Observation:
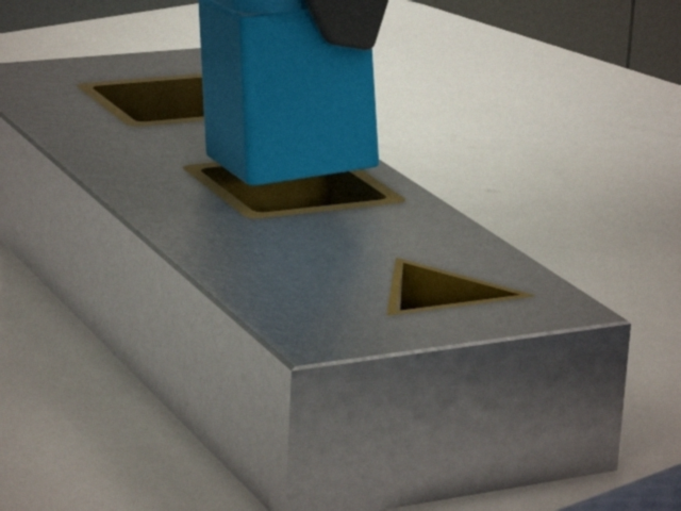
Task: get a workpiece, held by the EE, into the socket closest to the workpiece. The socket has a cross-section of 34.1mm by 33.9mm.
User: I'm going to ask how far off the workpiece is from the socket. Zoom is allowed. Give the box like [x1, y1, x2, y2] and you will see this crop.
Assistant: [130, 0, 520, 390]
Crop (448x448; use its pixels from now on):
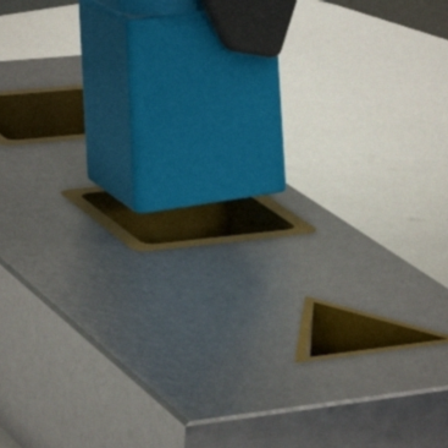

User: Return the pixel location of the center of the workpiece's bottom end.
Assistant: (185, 184)

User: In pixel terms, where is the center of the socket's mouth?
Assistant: (186, 211)

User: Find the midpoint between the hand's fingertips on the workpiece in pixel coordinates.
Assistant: (212, 38)

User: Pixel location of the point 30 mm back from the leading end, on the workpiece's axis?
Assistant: (177, 39)

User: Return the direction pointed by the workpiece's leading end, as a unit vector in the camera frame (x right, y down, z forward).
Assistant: [0.05, 0.95, 0.30]

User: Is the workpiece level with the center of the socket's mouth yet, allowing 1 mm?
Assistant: No

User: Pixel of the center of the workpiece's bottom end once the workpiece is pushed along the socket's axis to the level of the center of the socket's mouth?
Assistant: (184, 210)

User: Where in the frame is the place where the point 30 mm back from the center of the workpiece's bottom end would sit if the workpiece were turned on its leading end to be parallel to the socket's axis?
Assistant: (191, 41)

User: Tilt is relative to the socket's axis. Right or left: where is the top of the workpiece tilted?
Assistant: left

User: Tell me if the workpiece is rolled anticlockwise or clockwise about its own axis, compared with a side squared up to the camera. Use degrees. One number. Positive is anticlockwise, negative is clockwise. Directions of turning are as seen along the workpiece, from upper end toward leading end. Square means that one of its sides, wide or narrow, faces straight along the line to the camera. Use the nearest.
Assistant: 20

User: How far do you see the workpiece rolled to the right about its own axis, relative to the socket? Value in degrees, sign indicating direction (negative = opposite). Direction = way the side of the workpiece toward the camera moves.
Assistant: -4

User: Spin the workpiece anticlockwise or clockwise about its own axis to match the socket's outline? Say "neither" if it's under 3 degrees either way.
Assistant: Anticlockwise

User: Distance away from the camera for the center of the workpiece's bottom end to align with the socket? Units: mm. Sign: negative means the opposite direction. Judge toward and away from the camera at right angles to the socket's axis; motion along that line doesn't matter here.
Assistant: 0

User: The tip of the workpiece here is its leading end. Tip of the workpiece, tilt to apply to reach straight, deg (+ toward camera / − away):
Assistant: -2°

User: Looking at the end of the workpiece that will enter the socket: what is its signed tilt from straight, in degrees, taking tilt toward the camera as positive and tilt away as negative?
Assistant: 2°

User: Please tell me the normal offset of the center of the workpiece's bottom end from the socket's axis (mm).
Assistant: 1 mm

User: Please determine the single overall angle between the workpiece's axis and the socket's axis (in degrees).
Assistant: 6 degrees
